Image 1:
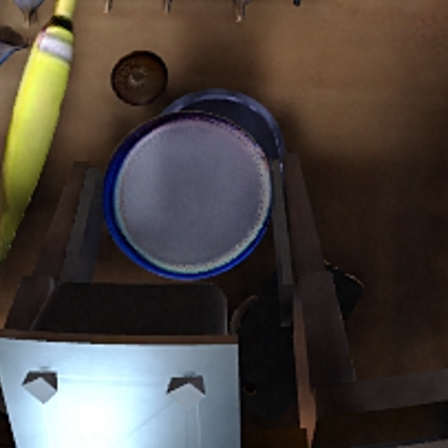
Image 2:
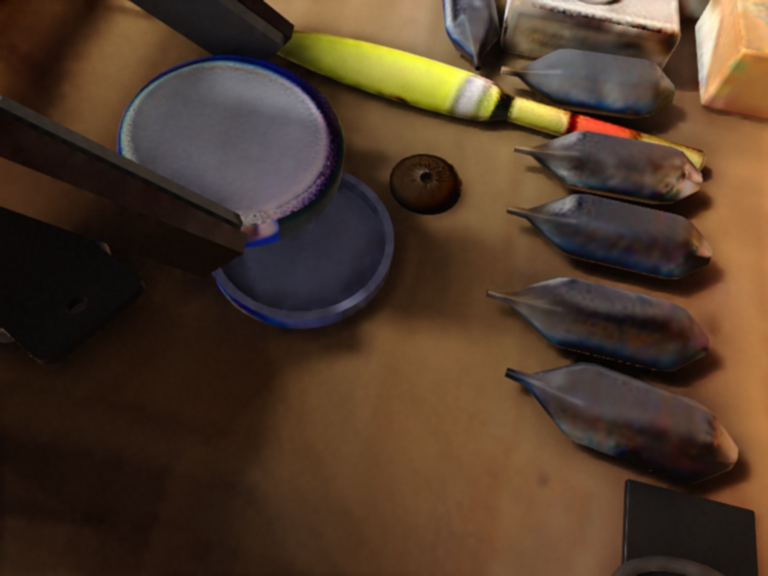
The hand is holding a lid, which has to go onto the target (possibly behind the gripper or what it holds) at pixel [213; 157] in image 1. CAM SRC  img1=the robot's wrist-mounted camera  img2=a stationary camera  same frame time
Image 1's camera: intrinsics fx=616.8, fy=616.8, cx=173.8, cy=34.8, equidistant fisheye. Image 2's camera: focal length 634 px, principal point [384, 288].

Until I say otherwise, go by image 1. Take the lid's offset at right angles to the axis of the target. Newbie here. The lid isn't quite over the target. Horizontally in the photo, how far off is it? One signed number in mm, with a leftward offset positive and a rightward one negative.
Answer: +6 mm

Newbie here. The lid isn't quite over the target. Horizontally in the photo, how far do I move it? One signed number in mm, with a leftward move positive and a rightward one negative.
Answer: -6 mm

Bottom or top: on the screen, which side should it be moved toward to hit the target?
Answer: top

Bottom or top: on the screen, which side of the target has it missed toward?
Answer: bottom

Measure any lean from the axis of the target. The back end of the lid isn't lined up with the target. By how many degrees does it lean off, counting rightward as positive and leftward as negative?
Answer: +2.1°

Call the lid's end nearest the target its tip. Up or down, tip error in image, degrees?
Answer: Down 4.7°

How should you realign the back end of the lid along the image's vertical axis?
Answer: Tilt it down

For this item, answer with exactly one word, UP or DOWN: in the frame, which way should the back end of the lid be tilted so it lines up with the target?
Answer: DOWN
